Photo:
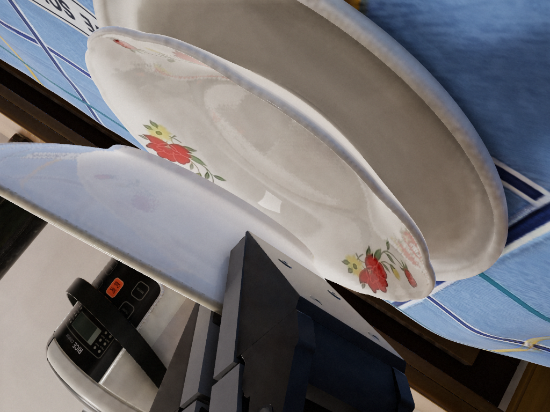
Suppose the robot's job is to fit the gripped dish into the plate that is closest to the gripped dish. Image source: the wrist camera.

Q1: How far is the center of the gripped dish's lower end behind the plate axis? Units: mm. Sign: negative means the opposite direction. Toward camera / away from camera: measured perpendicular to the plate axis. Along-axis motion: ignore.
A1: -15.8
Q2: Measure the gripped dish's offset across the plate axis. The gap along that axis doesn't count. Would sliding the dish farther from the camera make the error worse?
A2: No
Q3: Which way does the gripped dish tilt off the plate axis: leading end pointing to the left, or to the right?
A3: Left
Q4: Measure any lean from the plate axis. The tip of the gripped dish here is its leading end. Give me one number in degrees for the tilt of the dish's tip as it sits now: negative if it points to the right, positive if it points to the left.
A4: +7°
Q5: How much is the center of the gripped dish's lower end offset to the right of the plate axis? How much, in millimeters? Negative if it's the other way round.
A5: -7.4
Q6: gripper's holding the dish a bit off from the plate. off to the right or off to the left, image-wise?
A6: to the left
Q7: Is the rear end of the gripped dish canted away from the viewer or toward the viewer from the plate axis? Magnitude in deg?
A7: Away, 1°
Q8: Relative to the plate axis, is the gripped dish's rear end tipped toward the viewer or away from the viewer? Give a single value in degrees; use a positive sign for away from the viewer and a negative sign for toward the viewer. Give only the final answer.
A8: 1
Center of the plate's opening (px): [248, 190]
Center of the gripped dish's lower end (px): [213, 209]
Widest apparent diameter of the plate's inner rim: 411 px
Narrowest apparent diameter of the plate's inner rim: 116 px
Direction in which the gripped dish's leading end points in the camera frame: [0.46, -0.86, 0.23]
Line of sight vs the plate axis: 75°
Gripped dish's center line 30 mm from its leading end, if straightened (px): [169, 268]
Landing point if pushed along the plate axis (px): [241, 173]
